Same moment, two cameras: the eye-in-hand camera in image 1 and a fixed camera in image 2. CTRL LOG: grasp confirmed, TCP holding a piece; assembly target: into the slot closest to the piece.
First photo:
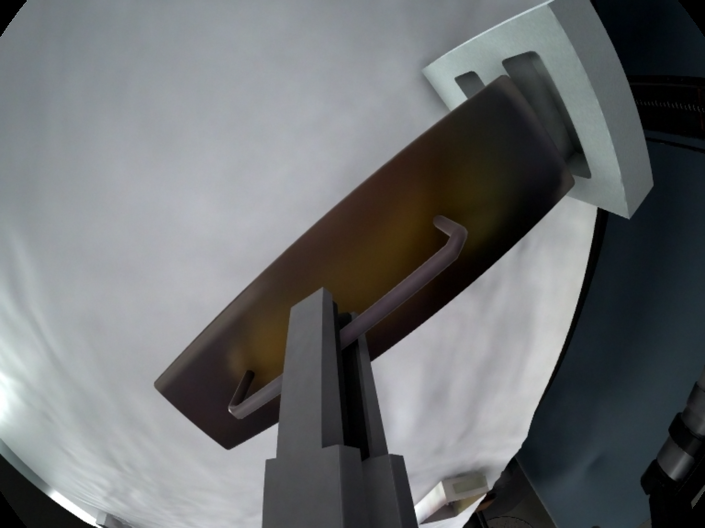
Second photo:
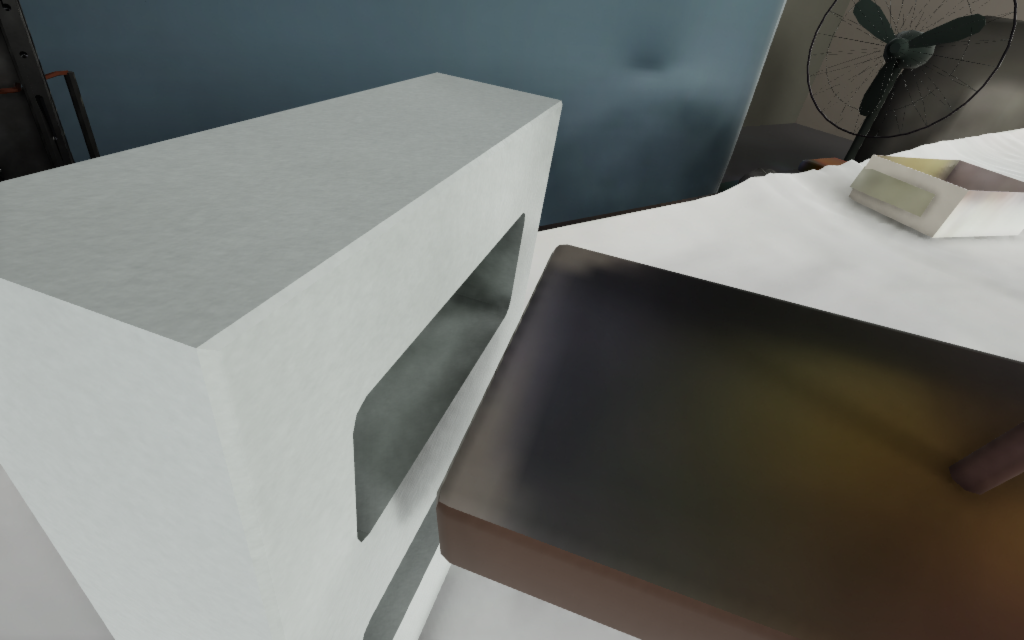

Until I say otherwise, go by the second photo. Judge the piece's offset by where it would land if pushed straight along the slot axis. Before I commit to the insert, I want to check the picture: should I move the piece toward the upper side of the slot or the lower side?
Move it toward the upper side in the picture.

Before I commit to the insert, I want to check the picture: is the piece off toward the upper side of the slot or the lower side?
It's off toward the lower side in the picture.

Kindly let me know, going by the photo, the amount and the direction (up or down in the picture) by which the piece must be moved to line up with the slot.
Up, 3.3 mm

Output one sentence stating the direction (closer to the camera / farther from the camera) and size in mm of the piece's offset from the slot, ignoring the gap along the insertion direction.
The piece is 6.6 mm farther from the camera.

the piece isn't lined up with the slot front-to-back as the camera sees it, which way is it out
back, away from the camera
